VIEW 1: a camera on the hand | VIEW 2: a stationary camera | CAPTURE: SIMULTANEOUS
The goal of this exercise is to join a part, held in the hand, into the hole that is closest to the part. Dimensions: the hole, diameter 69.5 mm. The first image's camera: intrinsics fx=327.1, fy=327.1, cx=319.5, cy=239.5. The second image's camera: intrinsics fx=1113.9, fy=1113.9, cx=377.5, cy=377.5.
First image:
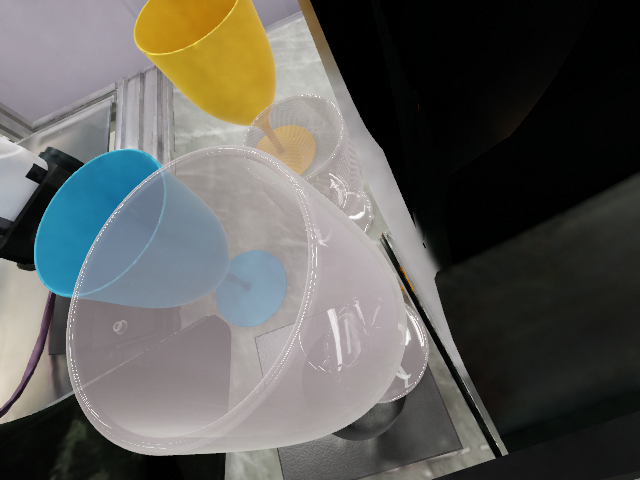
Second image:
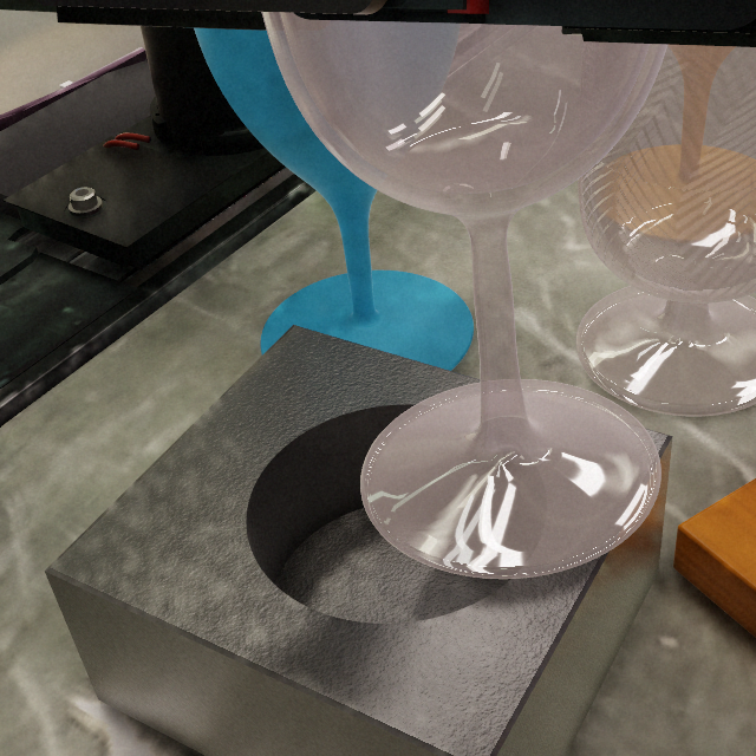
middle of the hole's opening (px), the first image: (352, 379)
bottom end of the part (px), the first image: (374, 344)
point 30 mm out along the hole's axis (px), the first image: (341, 381)
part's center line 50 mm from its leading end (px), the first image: (352, 337)
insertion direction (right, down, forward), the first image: [0.29, 0.35, 0.89]
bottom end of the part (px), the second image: (508, 474)
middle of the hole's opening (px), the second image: (395, 502)
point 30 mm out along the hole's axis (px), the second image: (384, 404)
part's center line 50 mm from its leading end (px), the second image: (492, 286)
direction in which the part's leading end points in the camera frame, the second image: [0.13, 0.81, 0.57]
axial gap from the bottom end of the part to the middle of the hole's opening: 5 mm
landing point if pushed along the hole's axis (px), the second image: (508, 489)
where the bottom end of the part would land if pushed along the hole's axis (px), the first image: (375, 345)
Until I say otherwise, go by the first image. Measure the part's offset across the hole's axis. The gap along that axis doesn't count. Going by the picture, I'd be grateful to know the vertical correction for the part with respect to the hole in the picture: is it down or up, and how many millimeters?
Down, 21 mm
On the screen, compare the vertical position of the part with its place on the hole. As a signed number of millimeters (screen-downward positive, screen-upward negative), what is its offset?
-21 mm
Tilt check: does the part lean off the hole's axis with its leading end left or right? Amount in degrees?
right, 5 deg
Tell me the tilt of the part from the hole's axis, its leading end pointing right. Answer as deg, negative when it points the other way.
+5
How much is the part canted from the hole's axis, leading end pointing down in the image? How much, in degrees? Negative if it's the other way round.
+1
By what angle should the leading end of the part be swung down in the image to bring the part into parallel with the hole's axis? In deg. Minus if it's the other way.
-1
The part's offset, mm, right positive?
16 mm
